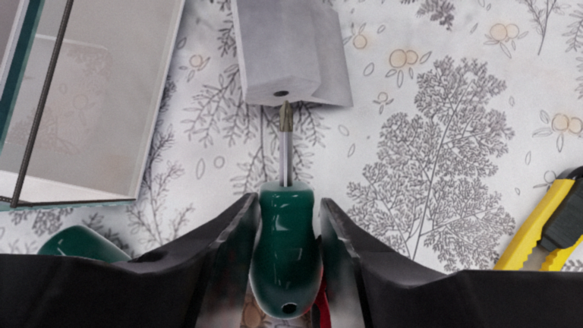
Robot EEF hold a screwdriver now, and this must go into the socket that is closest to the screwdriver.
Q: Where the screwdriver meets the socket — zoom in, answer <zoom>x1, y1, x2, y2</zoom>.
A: <zoom>220, 50, 340, 170</zoom>
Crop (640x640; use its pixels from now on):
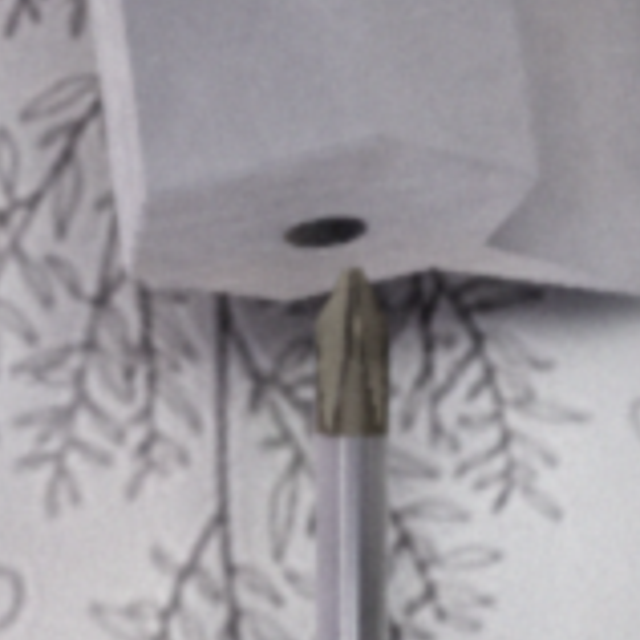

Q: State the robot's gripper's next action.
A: Tilt the screwdriver's tail end 8.5 deg to the right and 16.3 deg nearer to the camera, pivoting on its leading end. Shift the screwdriver 2 mm to the left and 3 mm further from the camera. Then slide it straight in.

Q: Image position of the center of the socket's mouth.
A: (325, 232)

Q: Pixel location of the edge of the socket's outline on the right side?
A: (368, 226)

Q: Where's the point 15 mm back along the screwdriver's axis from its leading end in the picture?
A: (352, 454)

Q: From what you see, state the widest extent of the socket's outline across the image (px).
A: 86 px

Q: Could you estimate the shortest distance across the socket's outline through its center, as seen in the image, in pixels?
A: 29 px

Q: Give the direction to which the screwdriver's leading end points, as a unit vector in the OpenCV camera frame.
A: [0.01, -0.98, -0.18]

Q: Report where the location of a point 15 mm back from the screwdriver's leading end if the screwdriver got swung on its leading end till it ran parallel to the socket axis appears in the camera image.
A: (378, 449)

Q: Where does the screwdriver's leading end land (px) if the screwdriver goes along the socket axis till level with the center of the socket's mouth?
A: (345, 216)
